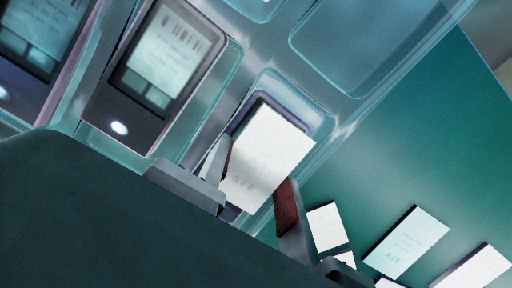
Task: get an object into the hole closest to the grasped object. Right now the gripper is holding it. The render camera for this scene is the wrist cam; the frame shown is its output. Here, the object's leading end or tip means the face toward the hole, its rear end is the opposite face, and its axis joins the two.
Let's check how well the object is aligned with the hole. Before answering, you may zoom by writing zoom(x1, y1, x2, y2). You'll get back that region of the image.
zoom(160, 60, 330, 230)
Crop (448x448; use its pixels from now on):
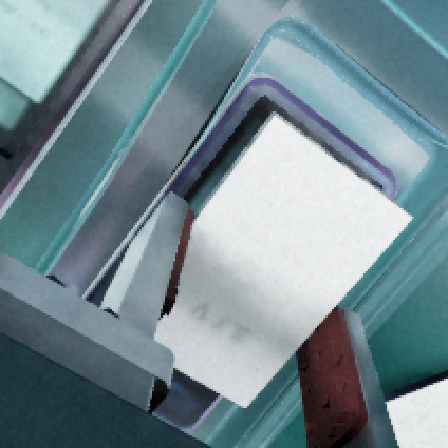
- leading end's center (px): [257, 267]
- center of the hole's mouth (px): [248, 237]
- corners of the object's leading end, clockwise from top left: [273, 110], [408, 211], [244, 398], [113, 322]
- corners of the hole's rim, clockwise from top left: [262, 91], [387, 187], [236, 363], [114, 286]
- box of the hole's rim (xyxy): [114, 91, 387, 363]
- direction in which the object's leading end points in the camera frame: [-0.06, -0.36, 0.93]
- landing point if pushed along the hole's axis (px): [253, 237]

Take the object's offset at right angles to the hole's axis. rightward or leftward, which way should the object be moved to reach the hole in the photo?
leftward

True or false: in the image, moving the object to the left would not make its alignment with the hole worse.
True

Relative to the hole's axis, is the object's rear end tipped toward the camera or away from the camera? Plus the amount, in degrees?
3 degrees away

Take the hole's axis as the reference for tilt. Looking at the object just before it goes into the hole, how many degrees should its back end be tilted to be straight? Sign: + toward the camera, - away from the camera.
+3°
